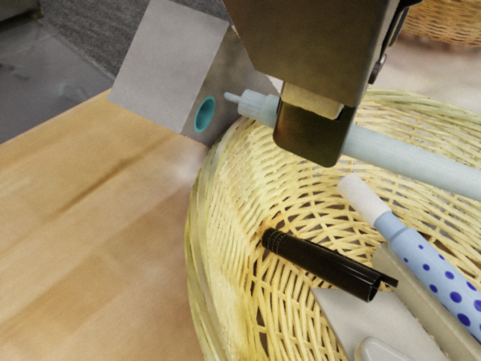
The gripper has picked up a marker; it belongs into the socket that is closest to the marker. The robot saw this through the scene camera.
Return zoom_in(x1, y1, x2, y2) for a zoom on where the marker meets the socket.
zoom_in(160, 40, 290, 170)
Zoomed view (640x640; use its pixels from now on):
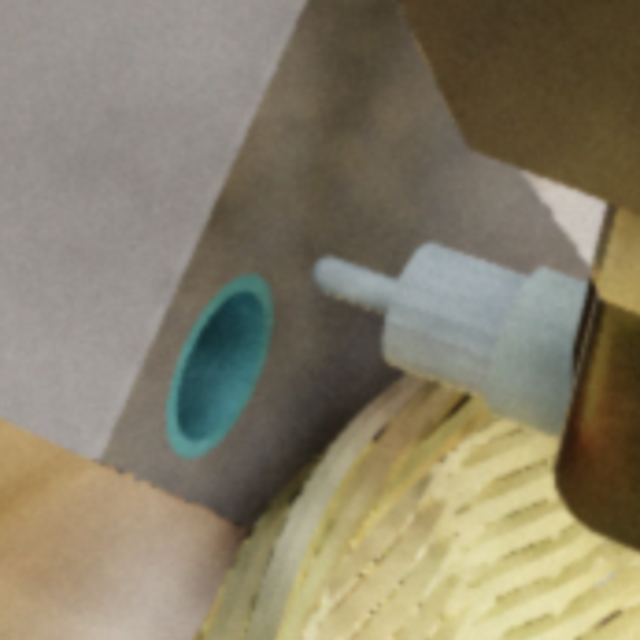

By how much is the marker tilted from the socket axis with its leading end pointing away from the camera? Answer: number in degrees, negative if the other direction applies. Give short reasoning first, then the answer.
If it were straight, the marker would be seen about 67° from end-on
It's seen about 69° from end-on
Its tail end leans 69 - 67 = 2° away from the camera, so its leading end points toward the camera
Final answer: -2

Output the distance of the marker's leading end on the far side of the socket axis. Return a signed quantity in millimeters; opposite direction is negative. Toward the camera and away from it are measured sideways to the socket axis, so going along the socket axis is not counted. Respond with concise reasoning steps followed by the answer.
Leading end at (313,269), socket at (221,367)
Gap along the axis ≈ 4.4 mm
Pushed straight in, it lands at (263,248)
Its miss has a component of 6.0 px toward the camera
Scale that way ≈ 5.55 px/mm
Offset = 6.0 / 5.55 = 1.1 mm
Final answer: -1.1

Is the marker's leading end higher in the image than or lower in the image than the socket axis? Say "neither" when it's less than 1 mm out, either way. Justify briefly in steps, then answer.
Leading end at (313,269), socket at (221,367)
Gap along the axis ≈ 4.4 mm
Pushed straight in, it lands at (263,248)
Its miss has a component of 125.8 px up in the image
Scale that way ≈ 13.4 px/mm
Offset = 125.8 / 13.4 = 9.4 mm
Final answer: Higher
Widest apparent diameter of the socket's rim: 161 px
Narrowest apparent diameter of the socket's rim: 67 px
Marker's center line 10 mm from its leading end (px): (434,312)
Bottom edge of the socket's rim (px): (191,441)
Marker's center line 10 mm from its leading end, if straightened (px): (430,318)
